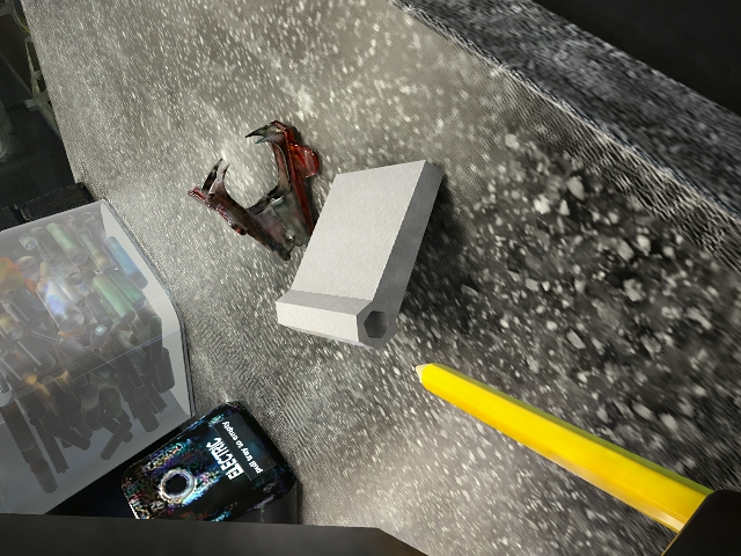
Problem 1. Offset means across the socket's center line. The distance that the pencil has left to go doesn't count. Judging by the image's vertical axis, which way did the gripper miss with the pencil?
Down
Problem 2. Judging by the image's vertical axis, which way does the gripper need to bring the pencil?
Up
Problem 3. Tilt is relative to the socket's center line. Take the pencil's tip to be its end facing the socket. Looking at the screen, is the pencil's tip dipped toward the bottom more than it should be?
No
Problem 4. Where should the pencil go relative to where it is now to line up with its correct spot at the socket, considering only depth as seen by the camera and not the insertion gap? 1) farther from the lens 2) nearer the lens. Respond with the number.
1
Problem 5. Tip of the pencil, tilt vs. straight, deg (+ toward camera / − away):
-11.5°
